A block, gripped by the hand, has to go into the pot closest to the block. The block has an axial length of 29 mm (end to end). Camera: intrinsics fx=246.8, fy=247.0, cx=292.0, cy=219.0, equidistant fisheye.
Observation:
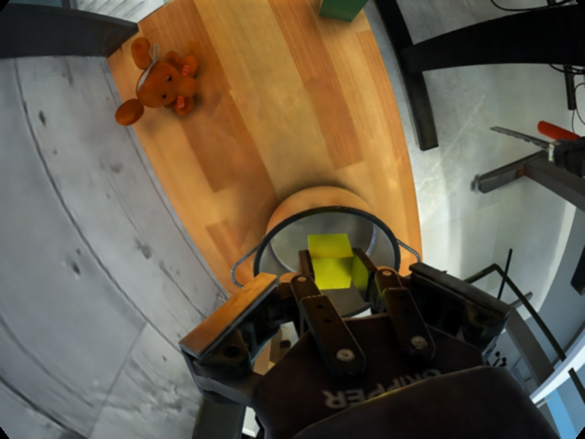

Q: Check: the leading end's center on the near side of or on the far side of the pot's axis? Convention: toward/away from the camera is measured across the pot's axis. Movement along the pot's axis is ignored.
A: near side
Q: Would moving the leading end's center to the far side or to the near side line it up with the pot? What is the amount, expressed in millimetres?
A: 29.8 mm to the far side
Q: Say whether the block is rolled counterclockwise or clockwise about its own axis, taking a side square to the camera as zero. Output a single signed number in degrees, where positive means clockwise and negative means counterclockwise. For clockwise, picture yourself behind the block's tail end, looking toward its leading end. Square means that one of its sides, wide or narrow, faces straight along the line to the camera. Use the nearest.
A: 10
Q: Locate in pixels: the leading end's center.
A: (326, 249)
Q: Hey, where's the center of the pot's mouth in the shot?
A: (328, 275)
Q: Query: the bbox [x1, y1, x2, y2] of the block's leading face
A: [308, 233, 346, 264]
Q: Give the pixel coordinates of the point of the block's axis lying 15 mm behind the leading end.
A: (328, 261)
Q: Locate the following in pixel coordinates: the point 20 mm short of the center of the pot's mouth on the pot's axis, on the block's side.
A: (331, 292)
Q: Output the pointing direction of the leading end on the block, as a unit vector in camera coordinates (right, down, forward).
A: [0.02, -0.48, 0.88]
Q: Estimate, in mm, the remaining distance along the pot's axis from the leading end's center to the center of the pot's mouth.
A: 2.9 mm
